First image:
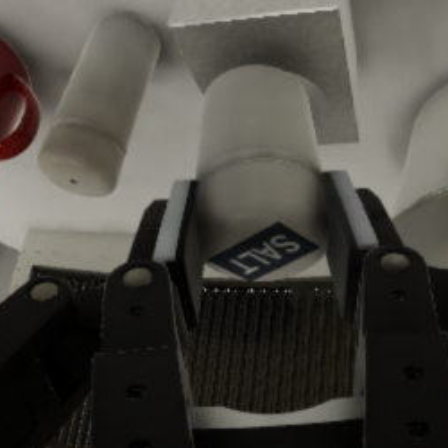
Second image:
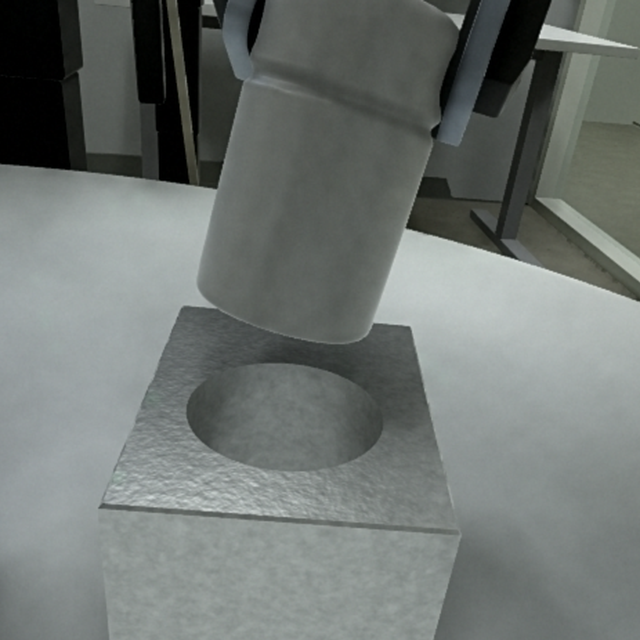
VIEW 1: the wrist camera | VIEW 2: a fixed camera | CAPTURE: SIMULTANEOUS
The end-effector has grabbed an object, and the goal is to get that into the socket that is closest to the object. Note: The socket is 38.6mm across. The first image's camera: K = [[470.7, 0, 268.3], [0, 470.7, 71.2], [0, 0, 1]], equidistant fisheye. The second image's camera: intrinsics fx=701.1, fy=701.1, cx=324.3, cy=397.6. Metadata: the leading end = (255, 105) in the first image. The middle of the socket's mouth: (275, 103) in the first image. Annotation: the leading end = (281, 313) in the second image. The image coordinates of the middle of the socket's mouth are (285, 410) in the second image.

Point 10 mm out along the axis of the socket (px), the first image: (273, 124)
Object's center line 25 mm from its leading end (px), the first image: (257, 157)
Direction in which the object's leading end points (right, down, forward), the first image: [-0.05, -0.58, 0.81]
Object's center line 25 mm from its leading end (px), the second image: (316, 193)
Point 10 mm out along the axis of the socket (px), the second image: (289, 366)
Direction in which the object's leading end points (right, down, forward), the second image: [-0.29, 0.90, 0.33]
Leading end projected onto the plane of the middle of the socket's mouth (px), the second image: (277, 369)
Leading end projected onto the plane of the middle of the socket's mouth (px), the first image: (259, 76)
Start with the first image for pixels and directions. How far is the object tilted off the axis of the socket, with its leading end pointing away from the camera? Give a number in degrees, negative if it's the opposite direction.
14
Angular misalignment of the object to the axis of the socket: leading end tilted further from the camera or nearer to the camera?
Further
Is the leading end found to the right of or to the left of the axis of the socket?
Left
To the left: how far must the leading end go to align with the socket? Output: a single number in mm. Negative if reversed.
-7
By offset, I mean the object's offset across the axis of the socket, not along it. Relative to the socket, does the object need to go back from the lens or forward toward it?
Back from the lens, 15 mm.
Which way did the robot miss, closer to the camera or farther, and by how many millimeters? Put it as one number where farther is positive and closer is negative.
-15 mm
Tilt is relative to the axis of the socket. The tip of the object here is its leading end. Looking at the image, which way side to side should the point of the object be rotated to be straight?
Right
